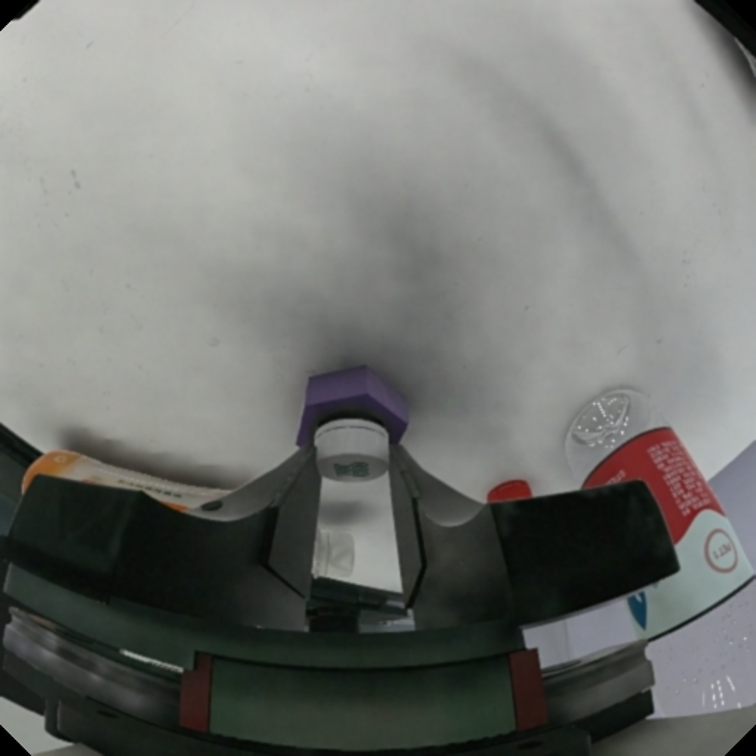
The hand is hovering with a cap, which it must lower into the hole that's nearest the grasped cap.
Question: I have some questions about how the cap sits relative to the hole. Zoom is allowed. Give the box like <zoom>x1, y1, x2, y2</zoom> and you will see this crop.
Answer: <zoom>270, 360, 420, 510</zoom>
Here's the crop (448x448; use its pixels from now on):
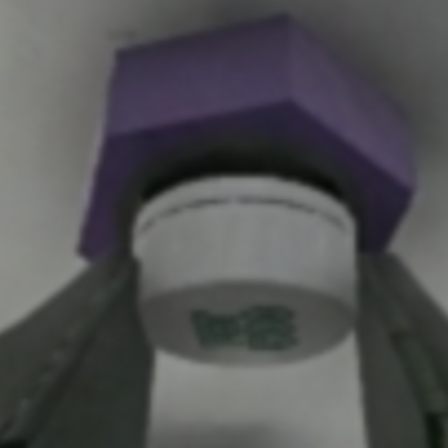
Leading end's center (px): (244, 233)
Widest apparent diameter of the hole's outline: 217 px
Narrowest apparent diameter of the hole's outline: 145 px
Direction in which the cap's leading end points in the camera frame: [-0.03, -0.79, 0.62]
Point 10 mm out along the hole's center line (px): (242, 281)
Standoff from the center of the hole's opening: 4.1 mm
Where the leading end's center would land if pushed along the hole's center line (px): (244, 211)
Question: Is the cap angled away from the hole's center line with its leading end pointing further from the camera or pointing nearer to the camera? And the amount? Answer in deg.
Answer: 12.9 degrees nearer
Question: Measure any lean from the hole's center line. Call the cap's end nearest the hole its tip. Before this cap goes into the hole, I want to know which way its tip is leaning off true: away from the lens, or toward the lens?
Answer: Toward the lens
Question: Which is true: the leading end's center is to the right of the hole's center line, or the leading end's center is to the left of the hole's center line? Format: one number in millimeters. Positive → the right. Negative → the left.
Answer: +0.4
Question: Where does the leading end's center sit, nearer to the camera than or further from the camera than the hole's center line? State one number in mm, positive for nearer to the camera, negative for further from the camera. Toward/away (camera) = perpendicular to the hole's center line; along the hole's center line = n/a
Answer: +3.3
